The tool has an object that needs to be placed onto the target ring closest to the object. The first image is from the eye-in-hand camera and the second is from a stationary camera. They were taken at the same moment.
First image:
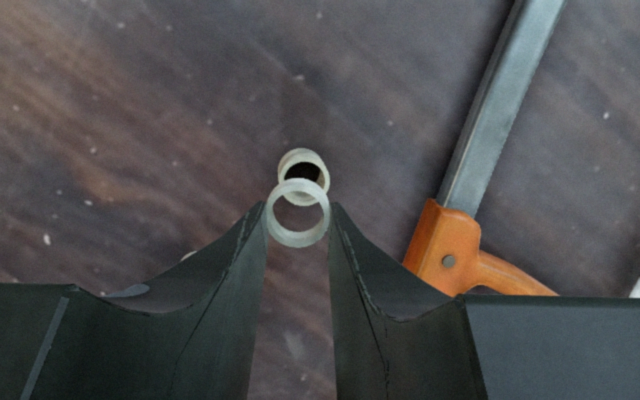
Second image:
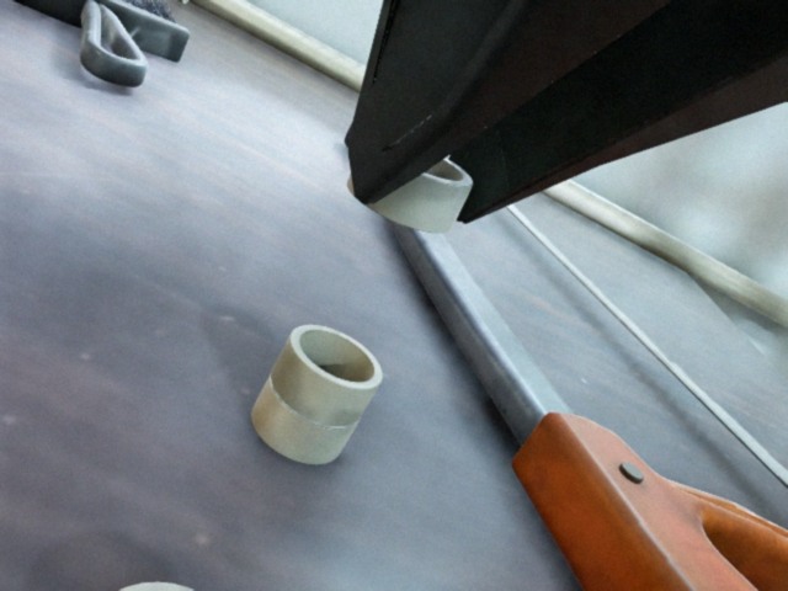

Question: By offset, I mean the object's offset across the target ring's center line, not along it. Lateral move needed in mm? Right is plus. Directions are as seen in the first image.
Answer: 4 mm

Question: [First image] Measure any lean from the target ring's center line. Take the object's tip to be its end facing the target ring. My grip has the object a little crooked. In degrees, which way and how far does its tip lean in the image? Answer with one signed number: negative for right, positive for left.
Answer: -4°

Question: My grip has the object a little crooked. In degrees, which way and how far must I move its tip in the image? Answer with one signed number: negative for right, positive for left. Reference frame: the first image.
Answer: 4°

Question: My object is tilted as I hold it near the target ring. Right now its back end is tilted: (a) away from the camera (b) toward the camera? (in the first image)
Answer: b

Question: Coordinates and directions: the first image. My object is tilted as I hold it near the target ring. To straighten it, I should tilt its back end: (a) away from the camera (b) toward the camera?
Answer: a

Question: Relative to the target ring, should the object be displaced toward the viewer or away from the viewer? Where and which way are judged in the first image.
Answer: Away from the viewer

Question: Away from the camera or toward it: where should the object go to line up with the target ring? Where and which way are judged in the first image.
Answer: Away from it

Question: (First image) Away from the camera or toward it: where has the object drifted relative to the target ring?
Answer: Toward it
